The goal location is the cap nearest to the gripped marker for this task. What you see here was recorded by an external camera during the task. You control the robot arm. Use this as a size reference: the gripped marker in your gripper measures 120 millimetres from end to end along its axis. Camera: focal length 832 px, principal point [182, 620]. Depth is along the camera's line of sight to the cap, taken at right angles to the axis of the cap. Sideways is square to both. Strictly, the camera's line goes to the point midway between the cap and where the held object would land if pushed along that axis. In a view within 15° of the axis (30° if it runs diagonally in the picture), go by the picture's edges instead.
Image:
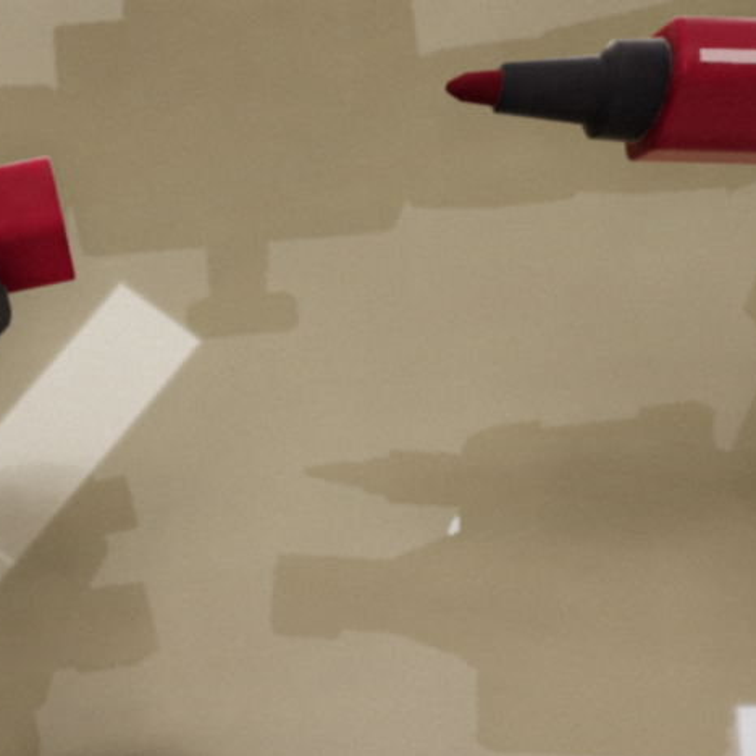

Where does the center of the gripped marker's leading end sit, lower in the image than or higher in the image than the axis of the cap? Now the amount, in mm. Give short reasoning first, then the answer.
Leading end at [445, 86], cap at [62, 218]
Gap along the axis ≈ 35.3 mm
Pushed straight in, it lands at [51, 164]
Its miss has a component of 55.5 px toward the top of the picture
Scale that way ≈ 12.61 px/mm
Offset = 55.5 / 12.61 = 4.4 mm
=> 4.4 mm higher
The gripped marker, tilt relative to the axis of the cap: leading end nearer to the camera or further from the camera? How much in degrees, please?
12 degrees further
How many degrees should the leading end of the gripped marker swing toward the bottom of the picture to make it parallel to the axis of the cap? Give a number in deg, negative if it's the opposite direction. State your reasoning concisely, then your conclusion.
Leading end at [445, 86]
20 mm back along its center line: [678, 92]
If it were straight, that would be at [660, 44]
The difference has a component of 53.1 px toward the bottom of the picture
At about 13.45 px/mm, that's 53.1 / 13.45 = 3.9 mm
Its tail end leans asin(3.9 / 20) = 11° that way, so its leading end points toward the top of the picture
=> 11
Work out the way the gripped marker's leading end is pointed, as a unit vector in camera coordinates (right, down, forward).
[-1.00, -0.05, 0.04]
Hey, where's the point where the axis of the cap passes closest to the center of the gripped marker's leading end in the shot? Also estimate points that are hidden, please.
[422, 146]
